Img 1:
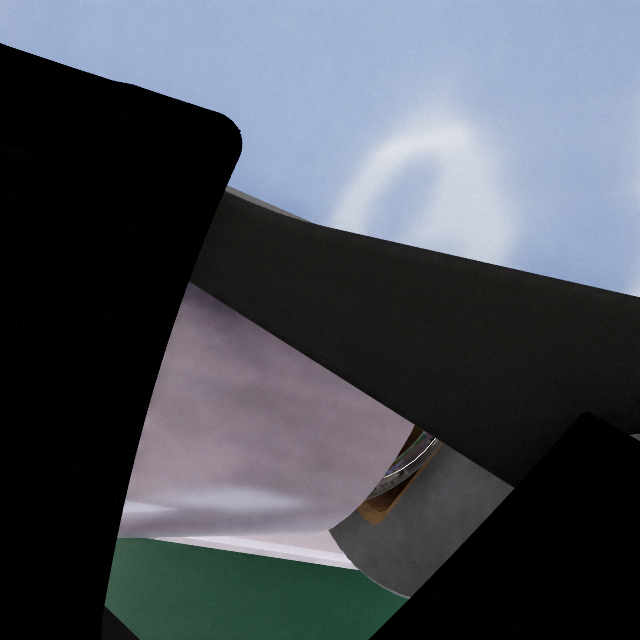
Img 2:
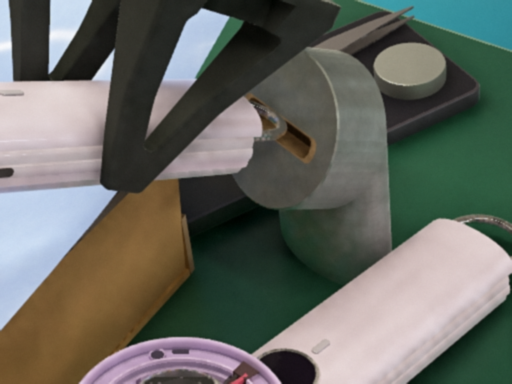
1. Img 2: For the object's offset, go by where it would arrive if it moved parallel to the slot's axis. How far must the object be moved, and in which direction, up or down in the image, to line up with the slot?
4.0 mm down
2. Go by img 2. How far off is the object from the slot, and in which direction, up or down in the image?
4.0 mm up
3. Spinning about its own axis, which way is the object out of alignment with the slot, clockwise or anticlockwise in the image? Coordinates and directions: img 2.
It's out anticlockwise.
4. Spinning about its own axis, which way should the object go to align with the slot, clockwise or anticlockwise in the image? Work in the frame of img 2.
It should go clockwise.
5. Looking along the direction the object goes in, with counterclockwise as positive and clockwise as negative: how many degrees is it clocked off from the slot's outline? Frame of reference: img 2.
2°
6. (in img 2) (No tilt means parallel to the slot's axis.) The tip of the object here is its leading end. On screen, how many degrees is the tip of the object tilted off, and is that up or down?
4°, up
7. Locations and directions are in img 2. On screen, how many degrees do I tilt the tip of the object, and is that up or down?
4°, down
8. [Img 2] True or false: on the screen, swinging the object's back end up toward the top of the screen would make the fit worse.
False
